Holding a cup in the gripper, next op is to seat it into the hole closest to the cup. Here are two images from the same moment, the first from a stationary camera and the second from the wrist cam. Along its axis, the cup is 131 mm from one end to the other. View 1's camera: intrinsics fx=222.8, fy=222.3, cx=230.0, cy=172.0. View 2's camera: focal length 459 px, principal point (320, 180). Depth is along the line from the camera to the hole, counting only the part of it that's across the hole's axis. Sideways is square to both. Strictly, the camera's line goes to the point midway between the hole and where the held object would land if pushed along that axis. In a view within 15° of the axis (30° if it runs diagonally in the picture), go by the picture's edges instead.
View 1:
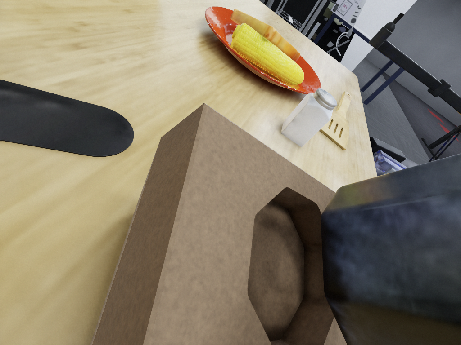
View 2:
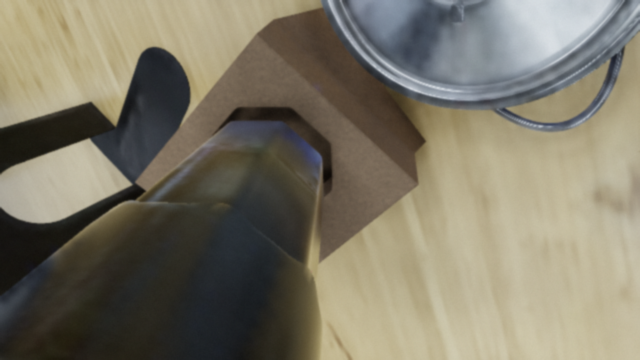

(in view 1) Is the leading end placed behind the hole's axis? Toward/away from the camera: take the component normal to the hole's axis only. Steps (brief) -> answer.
View 1: leading end at (357, 264), hole at (302, 265)
View 2: leading end at (263, 176), hole at (270, 166)
Let g be the gap along the axis, d the offset away from view 1's camera, and s the offset downward in view 1
s ≈ -1.4 mm
In view 1 it looks 18.1 mm out along the axis: 0.85 g + 0.53 d = 18.1
In view 2 it looks 5.0 mm out along the axis: 0.5 g - 0.85 d + 0.16 s = 5.0
Solving: g = 18.4 mm, d = 4.7 mm
Answer: Yes
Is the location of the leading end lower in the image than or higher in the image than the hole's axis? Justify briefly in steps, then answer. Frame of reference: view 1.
Leading end at (357, 264), hole at (302, 265)
Gap along the axis ≈ 18.4 mm
Pushed straight in, it lands at (308, 261)
Its miss has a component of 3.7 px toward the top of the picture
Scale that way ≈ 2.72 px/mm
Offset = 3.7 / 2.72 = 1.4 mm
Answer: Higher
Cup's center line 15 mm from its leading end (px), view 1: (411, 267)
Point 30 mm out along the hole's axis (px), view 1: (393, 272)
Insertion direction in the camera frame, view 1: [-0.66, 0.23, 0.72]
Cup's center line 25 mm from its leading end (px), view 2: (248, 206)
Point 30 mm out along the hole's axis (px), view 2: (254, 199)
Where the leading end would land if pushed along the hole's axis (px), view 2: (273, 157)
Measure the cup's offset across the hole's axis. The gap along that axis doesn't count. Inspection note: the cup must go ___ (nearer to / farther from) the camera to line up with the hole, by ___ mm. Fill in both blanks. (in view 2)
Farther from, 4.9 mm
